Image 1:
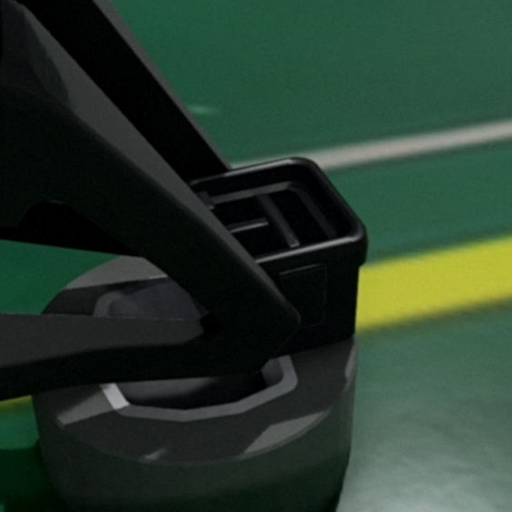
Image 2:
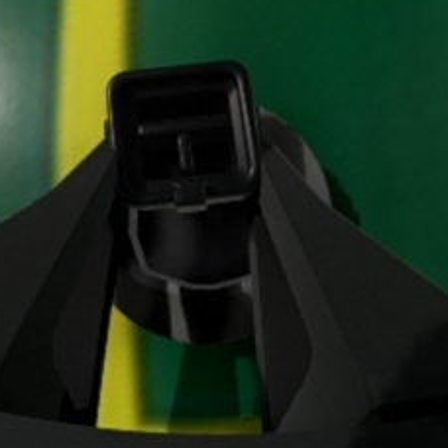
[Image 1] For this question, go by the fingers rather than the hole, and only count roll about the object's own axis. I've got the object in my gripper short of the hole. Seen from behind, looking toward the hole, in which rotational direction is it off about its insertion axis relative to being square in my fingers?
Counter-clockwise
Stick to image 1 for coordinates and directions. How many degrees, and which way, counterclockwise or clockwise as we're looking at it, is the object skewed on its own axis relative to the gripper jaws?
9 degrees counterclockwise
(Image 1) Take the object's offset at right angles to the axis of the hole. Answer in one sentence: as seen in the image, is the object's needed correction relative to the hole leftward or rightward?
Its needed correction is leftward.
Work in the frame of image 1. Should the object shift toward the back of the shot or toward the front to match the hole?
Toward the front
